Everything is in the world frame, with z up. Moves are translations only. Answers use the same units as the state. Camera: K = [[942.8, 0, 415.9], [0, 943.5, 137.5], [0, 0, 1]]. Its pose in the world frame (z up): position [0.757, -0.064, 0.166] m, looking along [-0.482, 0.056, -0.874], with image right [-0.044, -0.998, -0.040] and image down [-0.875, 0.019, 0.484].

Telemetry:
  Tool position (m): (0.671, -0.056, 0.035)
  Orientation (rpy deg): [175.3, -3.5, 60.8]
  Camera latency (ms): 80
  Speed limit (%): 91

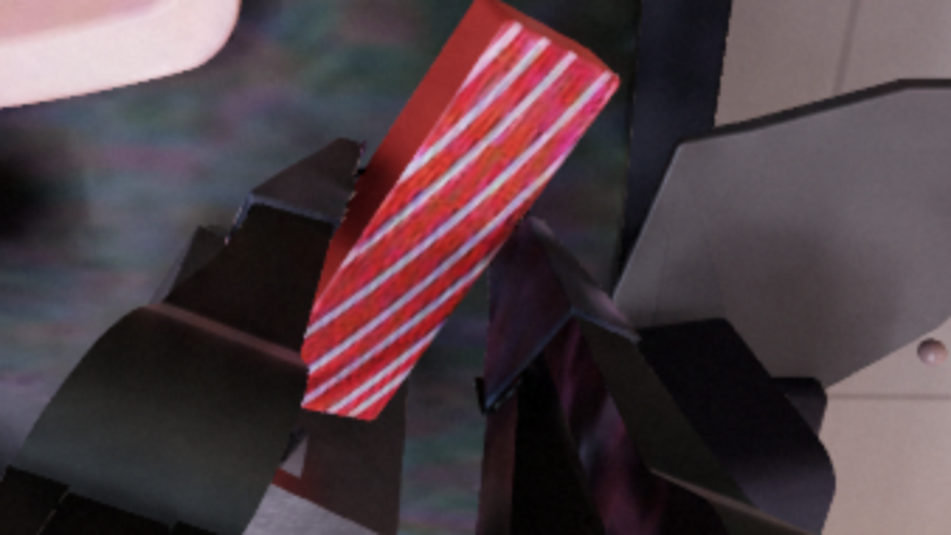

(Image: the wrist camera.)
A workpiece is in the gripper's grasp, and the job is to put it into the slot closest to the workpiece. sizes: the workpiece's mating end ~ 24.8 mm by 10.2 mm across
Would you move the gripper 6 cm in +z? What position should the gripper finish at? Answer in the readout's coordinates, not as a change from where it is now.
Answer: (0.671, -0.056, 0.095)

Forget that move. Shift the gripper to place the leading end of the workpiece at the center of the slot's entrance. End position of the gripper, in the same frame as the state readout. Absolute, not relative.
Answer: (0.664, -0.044, 0.036)
